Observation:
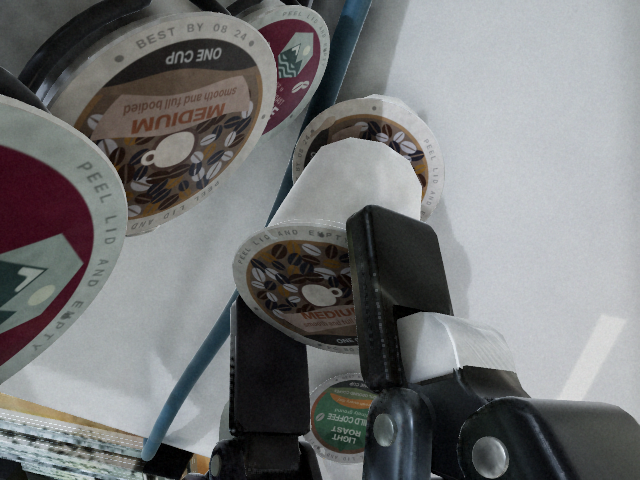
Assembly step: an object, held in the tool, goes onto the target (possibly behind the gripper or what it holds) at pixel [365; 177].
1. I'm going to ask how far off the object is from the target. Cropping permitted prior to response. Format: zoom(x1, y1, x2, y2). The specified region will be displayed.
zoom(90, 0, 470, 380)
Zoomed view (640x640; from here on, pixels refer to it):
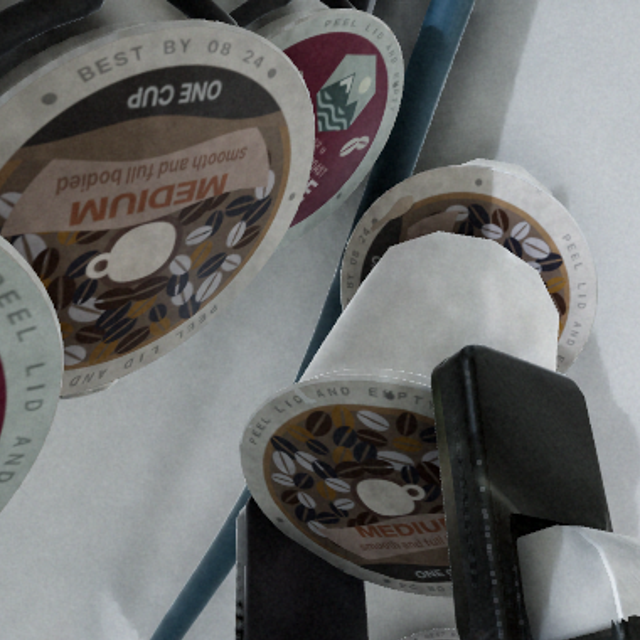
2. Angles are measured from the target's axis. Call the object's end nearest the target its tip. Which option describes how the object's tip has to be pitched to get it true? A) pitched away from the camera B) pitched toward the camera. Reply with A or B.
A
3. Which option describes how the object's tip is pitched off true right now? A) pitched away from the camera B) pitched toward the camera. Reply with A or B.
B
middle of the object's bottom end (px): [458, 314]
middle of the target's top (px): [464, 298]
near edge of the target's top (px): [506, 173]
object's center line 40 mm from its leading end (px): [405, 477]
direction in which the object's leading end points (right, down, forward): [0.26, -0.70, 0.67]
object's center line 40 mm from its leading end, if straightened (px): [425, 412]
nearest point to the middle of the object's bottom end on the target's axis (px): [459, 314]
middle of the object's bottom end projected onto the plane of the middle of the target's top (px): [463, 298]
